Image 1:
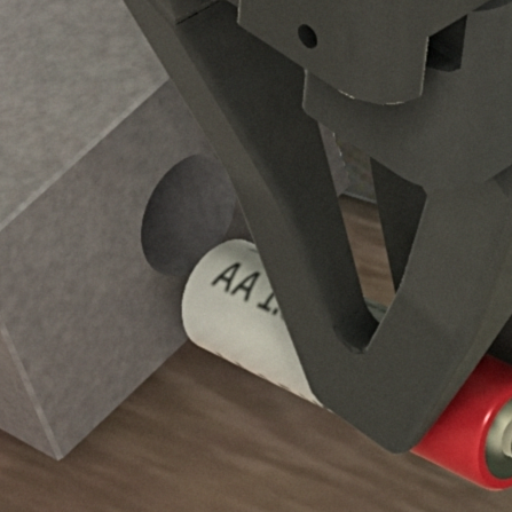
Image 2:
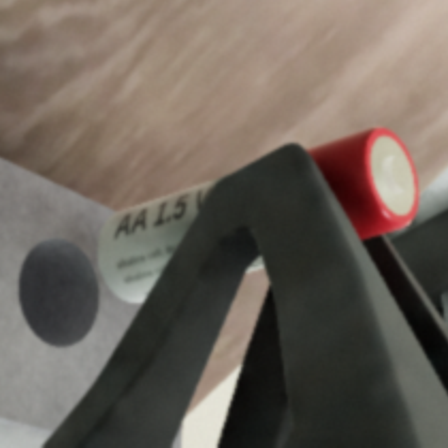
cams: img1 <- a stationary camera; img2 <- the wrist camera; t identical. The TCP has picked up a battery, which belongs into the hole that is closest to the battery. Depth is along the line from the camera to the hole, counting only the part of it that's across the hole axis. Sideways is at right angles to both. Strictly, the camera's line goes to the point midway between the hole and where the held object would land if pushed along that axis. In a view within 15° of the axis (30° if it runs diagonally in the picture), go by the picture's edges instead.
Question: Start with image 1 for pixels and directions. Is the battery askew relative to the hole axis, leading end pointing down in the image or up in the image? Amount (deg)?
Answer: Down, 1°
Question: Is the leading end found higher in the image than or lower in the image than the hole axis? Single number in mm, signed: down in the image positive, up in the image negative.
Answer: 6.8
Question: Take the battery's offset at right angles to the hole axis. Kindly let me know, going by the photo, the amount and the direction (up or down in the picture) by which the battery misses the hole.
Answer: Down, 6.8 mm
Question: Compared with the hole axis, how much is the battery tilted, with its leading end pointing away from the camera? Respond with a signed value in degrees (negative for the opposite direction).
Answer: 0
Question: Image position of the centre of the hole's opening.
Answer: (188, 214)
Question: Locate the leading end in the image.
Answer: (219, 291)
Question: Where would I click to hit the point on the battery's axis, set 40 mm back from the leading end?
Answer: (460, 408)
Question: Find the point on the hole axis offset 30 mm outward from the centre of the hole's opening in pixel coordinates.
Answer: (362, 298)
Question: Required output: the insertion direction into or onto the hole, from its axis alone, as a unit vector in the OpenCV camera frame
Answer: [-0.69, -0.29, 0.66]
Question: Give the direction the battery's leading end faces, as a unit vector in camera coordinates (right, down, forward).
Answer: [-0.70, -0.28, 0.66]
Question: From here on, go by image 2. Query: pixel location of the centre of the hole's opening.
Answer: (60, 291)
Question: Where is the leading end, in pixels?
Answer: (128, 257)
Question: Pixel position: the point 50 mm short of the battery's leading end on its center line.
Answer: (401, 172)
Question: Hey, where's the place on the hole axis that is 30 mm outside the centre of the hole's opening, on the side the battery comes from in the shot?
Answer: (213, 245)
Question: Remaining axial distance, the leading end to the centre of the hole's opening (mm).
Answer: 8.4 mm
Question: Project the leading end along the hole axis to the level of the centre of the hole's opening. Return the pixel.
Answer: (88, 269)
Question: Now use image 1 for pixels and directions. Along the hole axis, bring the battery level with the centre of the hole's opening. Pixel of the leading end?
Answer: (172, 268)
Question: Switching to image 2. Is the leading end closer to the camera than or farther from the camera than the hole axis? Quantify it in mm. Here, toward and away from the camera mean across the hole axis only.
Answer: Farther, 6.7 mm
